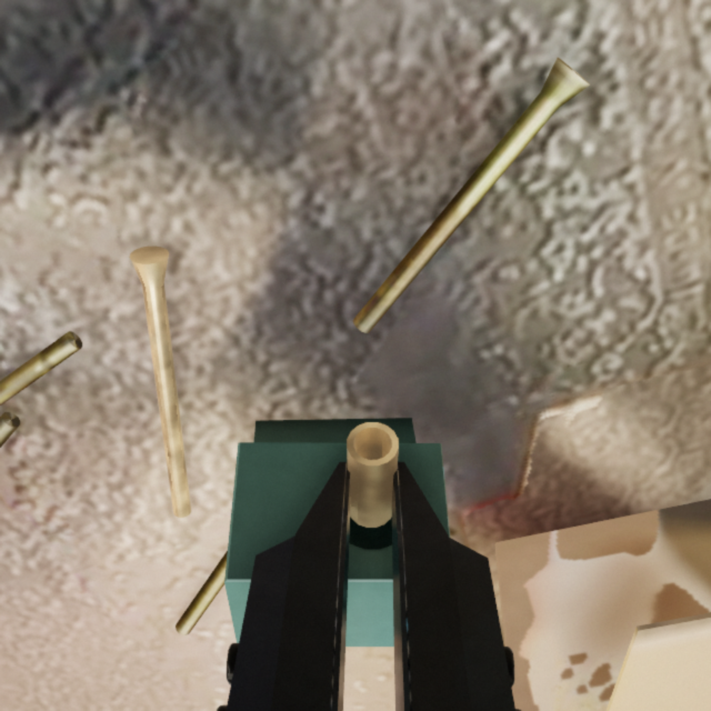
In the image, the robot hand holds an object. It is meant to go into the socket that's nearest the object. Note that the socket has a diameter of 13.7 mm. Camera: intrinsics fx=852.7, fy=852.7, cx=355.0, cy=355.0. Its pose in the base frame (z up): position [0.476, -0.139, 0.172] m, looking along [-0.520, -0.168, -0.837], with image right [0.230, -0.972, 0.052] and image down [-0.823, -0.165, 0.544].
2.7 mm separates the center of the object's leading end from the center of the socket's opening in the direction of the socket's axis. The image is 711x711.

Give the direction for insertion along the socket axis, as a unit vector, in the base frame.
[-0.94, -0.21, -0.27]

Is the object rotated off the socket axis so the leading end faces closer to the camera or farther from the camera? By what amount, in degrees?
Farther, 3 degrees

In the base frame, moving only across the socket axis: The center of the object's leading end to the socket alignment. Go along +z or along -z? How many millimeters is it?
0 mm

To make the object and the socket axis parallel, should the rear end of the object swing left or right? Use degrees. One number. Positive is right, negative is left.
1

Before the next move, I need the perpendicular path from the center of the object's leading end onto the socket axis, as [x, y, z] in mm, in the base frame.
[0.0, -0.2, 0.1]

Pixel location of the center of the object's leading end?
(371, 506)

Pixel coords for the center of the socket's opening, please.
(371, 515)

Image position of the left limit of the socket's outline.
(333, 512)

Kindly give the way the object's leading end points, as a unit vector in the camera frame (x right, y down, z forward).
[0.00, 0.63, 0.78]

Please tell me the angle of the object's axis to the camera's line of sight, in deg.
29 degrees

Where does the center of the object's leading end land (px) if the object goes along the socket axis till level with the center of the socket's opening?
(370, 514)

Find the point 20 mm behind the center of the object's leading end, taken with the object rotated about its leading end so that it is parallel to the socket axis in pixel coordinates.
(375, 441)

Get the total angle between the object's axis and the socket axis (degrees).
3 degrees
